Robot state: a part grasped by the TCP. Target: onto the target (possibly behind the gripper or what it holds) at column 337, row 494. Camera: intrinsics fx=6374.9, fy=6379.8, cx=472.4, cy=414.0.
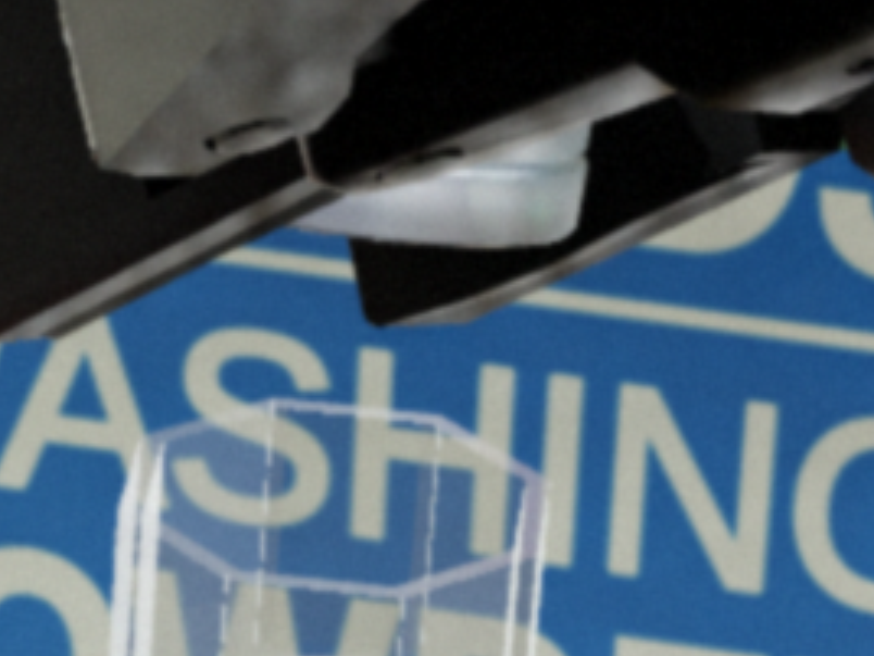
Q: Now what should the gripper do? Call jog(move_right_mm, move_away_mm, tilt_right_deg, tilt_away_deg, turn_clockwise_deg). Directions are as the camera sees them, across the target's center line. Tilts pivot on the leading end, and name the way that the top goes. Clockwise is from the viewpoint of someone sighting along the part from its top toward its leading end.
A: jog(2.4, -23.8, -4, -15, 0)
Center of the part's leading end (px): [320, 192]
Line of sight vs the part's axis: 81°
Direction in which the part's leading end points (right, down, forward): [-0.15, 0.97, 0.19]
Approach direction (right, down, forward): [-0.08, 0.90, 0.43]
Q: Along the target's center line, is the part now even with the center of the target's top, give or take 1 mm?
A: No
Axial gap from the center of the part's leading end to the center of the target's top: 8.9 mm
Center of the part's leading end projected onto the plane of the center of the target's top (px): [311, 321]
